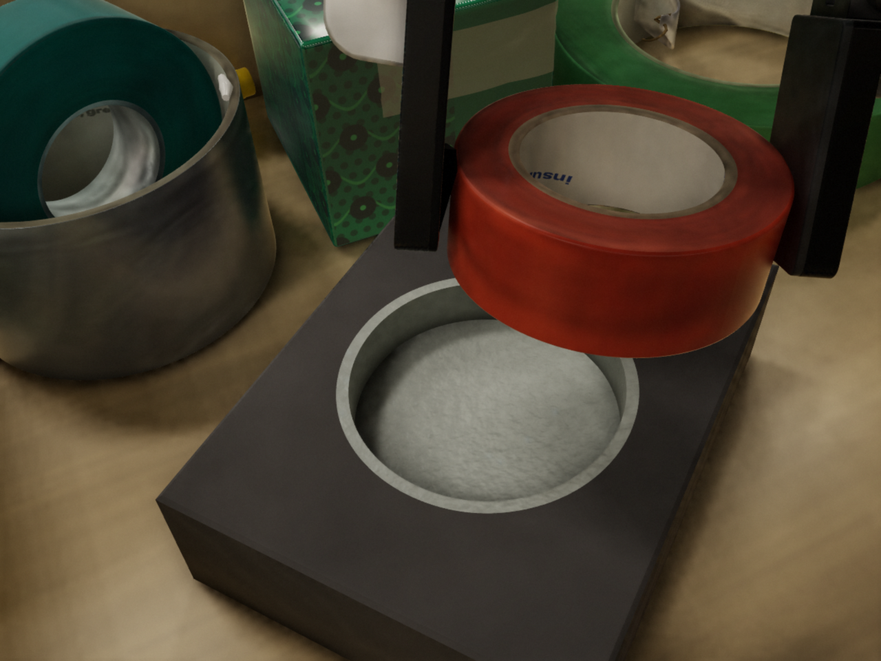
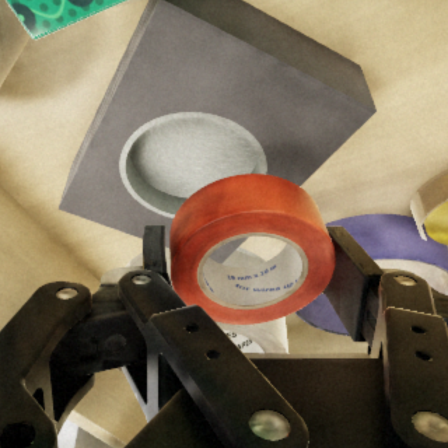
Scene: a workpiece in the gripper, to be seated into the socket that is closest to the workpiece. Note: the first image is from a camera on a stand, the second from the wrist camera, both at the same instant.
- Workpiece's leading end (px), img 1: (603, 256)
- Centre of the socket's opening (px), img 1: (486, 381)
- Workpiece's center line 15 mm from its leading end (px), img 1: (617, 179)
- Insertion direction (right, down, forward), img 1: [0.03, 0.67, 0.74]
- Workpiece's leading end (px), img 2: (244, 234)
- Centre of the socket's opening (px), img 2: (192, 172)
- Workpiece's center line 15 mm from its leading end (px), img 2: (250, 265)
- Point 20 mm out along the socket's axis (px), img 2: (190, 208)
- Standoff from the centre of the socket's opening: 32.2 mm
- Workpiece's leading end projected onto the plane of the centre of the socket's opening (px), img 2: (241, 172)
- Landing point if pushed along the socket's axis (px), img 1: (587, 376)
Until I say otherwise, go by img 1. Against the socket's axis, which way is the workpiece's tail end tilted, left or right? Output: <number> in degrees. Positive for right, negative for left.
4
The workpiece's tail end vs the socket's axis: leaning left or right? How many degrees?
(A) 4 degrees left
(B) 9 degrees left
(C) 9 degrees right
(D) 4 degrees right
D
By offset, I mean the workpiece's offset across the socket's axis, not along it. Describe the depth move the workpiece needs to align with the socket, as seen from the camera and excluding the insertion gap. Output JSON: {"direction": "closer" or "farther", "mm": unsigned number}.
{"direction": "closer", "mm": 3.0}
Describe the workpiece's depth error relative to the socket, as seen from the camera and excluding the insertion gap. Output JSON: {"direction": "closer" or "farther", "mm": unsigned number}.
{"direction": "farther", "mm": 3.0}
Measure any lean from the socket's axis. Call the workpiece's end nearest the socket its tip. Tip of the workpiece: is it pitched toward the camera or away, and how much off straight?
Toward, 9°
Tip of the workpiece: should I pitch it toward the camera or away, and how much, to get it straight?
Away, 9°
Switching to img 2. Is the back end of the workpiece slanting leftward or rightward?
It slants rightward.
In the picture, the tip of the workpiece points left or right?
left
